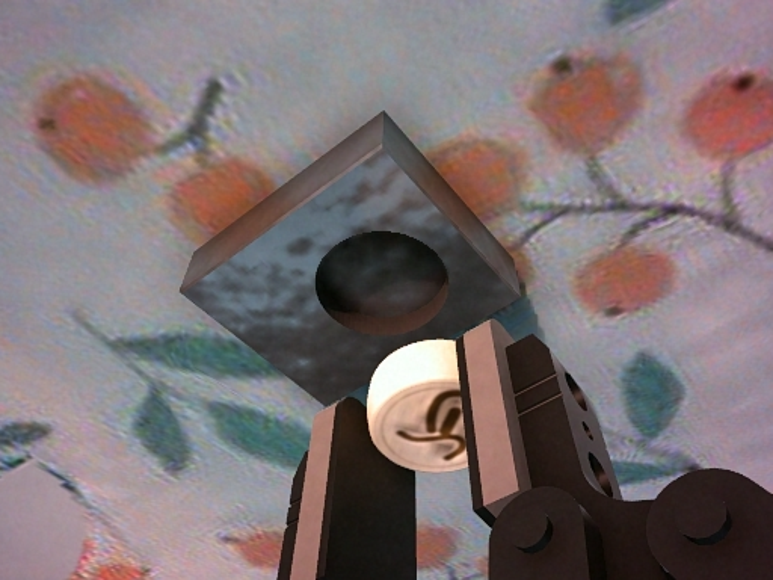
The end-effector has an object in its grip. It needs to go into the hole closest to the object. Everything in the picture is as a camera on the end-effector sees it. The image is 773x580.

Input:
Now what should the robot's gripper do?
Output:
Tilt the object's rear end 2.4° farther from the camera, pivoting on its leading end. Shift the object 10.4 mm left and 4.0 mm closer to the camera. Then guide it straight in.
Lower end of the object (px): (436, 387)
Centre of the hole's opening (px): (381, 286)
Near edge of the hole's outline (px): (379, 231)
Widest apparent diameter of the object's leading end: 134 px
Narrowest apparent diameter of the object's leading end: 96 px
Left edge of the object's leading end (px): (369, 389)
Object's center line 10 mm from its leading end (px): (439, 428)
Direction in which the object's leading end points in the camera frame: [0.00, -0.60, 0.80]
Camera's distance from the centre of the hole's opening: 15.1 cm
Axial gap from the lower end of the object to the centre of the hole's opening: 24.9 mm
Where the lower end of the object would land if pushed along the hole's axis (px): (432, 300)
